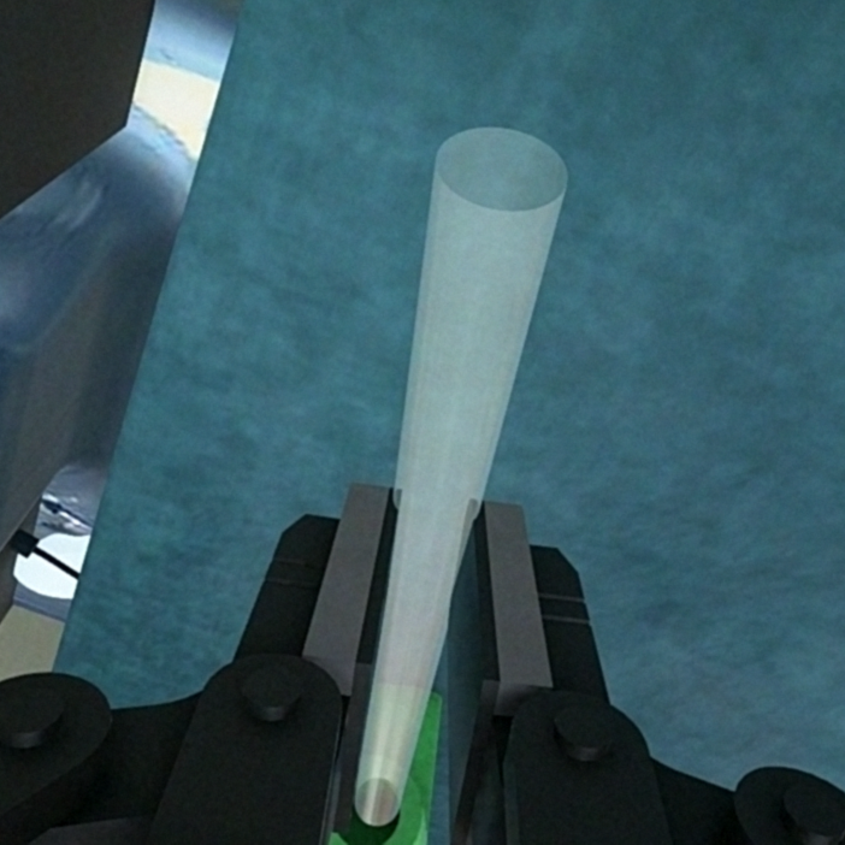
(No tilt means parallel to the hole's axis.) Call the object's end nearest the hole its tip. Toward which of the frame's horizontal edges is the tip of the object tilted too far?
Toward the bottom edge
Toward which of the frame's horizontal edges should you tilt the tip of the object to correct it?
Toward the top edge
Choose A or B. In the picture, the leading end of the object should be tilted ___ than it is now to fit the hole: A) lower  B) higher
B
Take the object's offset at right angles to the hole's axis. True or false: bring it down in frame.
True
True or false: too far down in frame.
False
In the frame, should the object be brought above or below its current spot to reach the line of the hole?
Below
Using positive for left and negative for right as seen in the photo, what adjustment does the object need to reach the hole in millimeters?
+3.0 mm
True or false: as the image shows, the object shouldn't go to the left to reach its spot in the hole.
False
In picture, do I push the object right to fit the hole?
No
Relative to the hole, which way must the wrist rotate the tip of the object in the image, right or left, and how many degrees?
Right, 7 degrees
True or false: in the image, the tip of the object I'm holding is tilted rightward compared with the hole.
False
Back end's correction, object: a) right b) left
b
